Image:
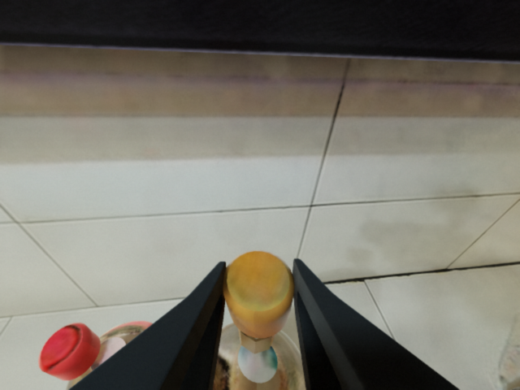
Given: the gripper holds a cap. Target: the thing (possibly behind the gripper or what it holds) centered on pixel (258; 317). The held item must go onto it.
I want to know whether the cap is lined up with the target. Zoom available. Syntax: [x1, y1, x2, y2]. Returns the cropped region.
[200, 240, 350, 390]
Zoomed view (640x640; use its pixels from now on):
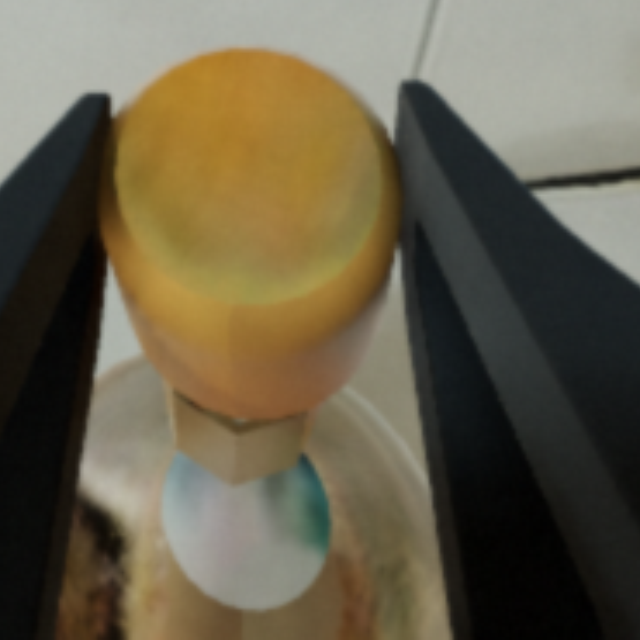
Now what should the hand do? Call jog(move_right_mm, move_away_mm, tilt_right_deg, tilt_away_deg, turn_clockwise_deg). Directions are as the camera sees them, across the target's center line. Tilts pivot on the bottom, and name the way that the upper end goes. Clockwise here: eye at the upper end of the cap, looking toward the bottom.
jog(0.0, 6.3, 0, 3, 0)
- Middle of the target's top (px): [248, 331]
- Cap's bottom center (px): [254, 269]
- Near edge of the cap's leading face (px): [239, 421]
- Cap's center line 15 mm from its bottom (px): [258, 219]
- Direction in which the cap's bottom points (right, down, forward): [-0.03, 0.72, 0.69]
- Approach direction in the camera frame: [-0.04, 0.76, 0.65]
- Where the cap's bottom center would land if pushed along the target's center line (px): [244, 375]
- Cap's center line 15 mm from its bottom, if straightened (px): [260, 212]
